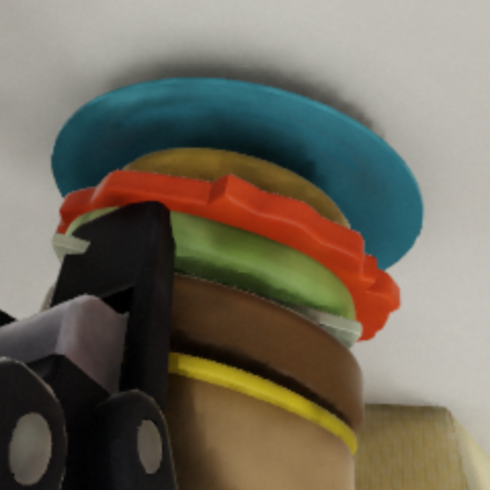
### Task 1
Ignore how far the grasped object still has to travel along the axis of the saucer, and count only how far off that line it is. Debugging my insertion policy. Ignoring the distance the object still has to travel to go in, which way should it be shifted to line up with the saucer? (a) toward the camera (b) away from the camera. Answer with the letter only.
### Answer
b

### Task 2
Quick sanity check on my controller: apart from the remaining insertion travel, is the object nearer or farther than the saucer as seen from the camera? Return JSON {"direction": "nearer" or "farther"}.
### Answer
{"direction": "nearer"}

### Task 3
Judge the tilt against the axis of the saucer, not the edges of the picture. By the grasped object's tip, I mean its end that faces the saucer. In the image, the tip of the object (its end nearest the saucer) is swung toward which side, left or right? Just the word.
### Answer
right
